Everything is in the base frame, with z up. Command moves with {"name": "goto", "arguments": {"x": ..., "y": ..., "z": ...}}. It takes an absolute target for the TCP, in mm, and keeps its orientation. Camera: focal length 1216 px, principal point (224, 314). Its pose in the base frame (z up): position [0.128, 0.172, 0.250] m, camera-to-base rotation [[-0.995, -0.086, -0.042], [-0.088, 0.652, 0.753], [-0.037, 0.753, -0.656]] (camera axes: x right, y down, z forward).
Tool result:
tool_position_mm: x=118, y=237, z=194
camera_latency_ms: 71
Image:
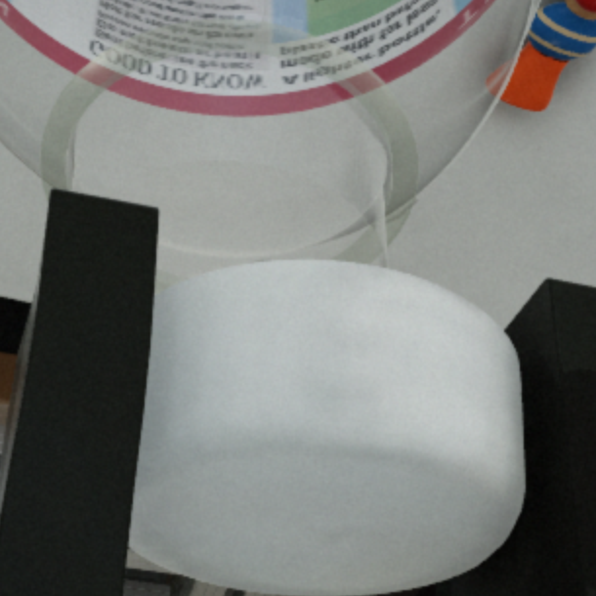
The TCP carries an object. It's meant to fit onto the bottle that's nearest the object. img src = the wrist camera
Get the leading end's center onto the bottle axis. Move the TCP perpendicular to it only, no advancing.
{"name": "goto", "arguments": {"x": 125, "y": 232, "z": 194}}
